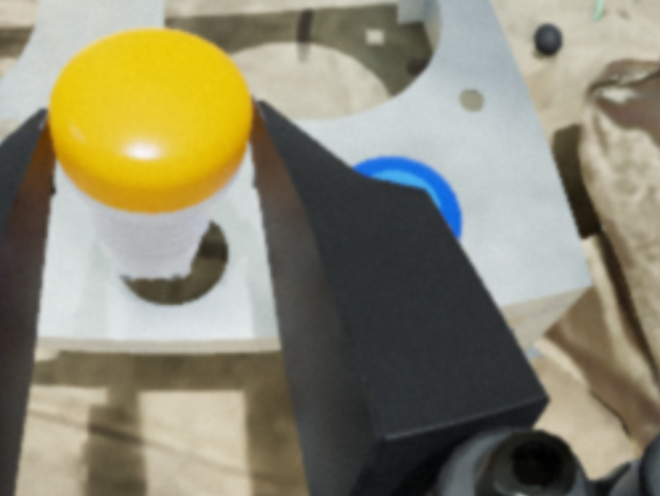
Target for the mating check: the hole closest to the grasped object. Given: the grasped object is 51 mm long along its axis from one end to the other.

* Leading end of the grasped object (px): (150, 255)
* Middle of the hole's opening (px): (172, 254)
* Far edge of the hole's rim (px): (157, 207)
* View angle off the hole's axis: 23°
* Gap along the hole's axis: 2.2 mm
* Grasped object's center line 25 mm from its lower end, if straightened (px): (130, 195)
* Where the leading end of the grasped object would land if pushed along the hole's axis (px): (151, 259)

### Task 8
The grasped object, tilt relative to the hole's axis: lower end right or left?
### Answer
Left

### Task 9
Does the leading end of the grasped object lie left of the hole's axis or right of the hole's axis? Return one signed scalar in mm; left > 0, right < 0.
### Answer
4.0
